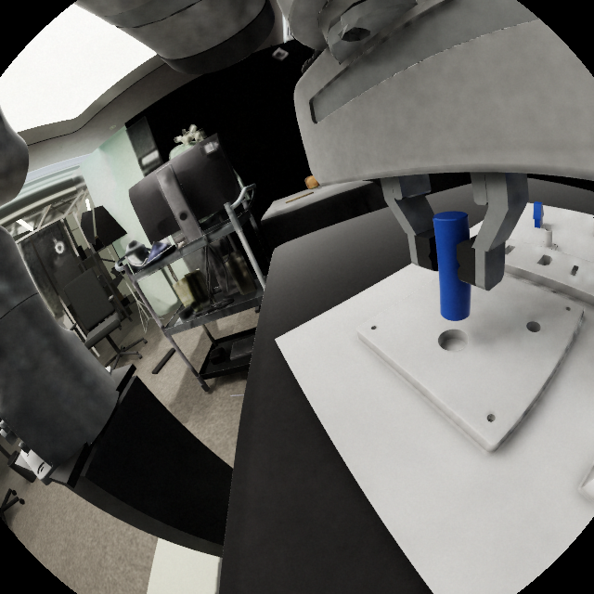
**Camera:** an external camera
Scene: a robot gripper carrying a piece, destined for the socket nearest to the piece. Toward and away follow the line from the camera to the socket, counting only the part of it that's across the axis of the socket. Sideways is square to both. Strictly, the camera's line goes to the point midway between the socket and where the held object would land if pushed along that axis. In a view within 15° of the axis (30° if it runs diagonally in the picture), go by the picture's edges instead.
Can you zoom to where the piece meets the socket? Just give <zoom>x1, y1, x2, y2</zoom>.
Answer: <zoom>330, 160, 540, 370</zoom>
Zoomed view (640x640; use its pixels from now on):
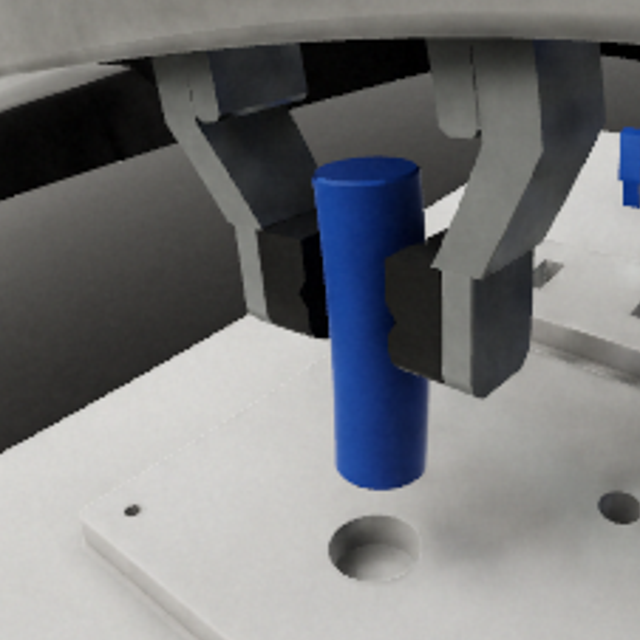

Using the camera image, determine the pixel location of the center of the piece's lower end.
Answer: (380, 464)

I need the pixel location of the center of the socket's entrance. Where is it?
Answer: (374, 546)

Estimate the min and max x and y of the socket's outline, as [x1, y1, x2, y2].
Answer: [328, 514, 420, 580]

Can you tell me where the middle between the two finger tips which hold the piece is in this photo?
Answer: (383, 349)

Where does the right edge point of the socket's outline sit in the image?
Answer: (421, 545)

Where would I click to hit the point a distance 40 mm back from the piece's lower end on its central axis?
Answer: (372, 229)

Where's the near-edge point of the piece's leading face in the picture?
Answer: (381, 492)

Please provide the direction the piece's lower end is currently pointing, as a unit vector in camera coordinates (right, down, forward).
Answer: [0.30, 0.86, 0.41]

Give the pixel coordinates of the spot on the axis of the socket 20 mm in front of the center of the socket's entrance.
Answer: (373, 454)

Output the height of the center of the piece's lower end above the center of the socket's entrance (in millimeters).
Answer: 16.6 mm

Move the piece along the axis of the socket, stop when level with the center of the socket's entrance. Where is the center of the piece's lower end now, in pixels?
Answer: (381, 539)

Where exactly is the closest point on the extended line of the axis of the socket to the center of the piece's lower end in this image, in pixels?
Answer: (374, 471)

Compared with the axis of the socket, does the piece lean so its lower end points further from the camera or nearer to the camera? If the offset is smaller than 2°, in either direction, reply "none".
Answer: nearer

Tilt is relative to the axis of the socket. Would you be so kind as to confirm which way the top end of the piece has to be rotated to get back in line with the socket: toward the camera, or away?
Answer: Toward

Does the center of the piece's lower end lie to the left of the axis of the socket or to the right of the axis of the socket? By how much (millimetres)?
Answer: right, 1.2 mm

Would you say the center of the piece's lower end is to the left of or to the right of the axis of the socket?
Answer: right

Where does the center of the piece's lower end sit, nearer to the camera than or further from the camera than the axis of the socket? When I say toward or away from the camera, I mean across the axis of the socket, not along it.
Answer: further
